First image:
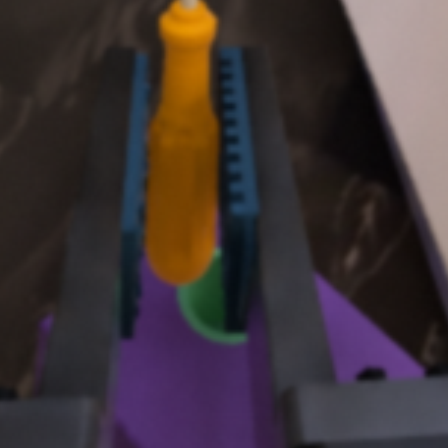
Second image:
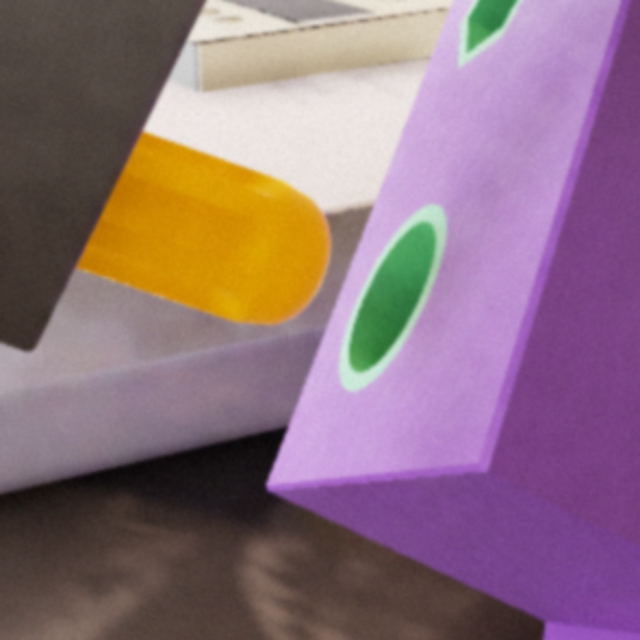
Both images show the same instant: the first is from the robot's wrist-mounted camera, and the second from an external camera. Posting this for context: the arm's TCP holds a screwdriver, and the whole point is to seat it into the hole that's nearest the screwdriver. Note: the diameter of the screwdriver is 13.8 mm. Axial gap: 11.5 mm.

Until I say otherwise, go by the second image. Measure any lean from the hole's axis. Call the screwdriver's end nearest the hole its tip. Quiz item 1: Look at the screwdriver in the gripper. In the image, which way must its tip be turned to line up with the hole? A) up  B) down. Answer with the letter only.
B

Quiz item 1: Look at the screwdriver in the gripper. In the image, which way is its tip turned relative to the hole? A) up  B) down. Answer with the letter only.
A

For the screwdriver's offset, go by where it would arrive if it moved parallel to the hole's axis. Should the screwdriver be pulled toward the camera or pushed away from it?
pushed

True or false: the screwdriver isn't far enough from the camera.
True

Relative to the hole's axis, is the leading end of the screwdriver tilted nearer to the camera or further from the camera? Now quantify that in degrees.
2° further

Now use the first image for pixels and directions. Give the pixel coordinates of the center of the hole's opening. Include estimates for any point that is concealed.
(228, 293)

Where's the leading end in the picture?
(179, 268)

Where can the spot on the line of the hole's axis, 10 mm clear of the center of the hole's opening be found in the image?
(235, 259)

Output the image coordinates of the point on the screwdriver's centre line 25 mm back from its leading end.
(183, 163)

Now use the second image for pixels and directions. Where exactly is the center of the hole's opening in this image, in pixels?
(390, 295)

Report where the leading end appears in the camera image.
(316, 270)

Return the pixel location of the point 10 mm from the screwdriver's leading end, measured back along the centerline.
(218, 236)

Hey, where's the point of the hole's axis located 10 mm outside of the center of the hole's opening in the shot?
(309, 253)

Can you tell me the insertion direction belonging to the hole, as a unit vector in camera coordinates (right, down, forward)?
[0.87, 0.46, 0.18]

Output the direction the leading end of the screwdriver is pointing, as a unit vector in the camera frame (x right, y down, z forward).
[0.91, 0.34, 0.22]

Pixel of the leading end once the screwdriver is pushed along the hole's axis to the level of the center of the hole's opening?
(420, 323)

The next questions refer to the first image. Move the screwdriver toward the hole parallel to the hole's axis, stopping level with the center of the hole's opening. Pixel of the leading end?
(173, 308)
